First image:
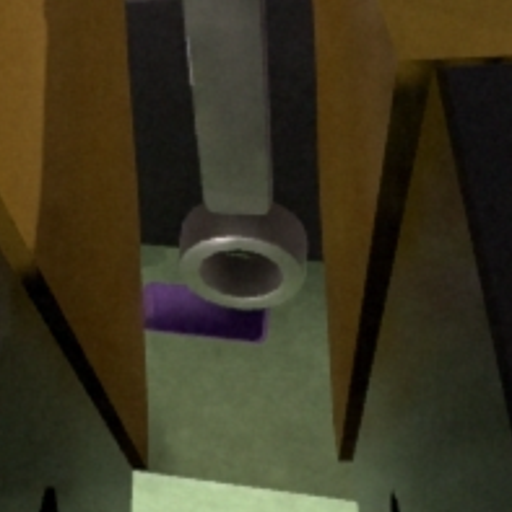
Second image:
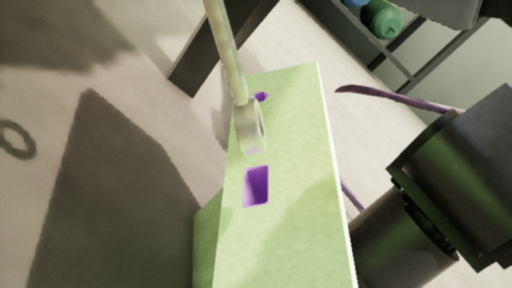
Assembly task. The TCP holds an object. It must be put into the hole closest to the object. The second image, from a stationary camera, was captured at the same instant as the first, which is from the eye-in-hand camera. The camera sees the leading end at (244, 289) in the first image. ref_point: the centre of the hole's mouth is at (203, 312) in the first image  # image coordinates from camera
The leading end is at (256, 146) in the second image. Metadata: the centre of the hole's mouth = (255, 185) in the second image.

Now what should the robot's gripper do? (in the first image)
Roll the object 2° clockwise, as seen from its back end. Move the object 6 mm left and 3 mm to the far side. Then guide it straight in.
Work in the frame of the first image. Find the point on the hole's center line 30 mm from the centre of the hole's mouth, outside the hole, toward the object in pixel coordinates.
(196, 173)
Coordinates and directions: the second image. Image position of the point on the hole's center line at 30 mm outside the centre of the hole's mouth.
(228, 107)
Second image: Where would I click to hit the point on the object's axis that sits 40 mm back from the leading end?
(221, 30)
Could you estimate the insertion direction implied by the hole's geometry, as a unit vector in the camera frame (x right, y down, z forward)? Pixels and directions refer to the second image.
[0.25, 0.76, 0.60]
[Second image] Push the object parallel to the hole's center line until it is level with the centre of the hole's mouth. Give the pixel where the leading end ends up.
(263, 170)
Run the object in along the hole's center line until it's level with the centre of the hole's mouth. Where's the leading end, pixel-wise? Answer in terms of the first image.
(245, 332)
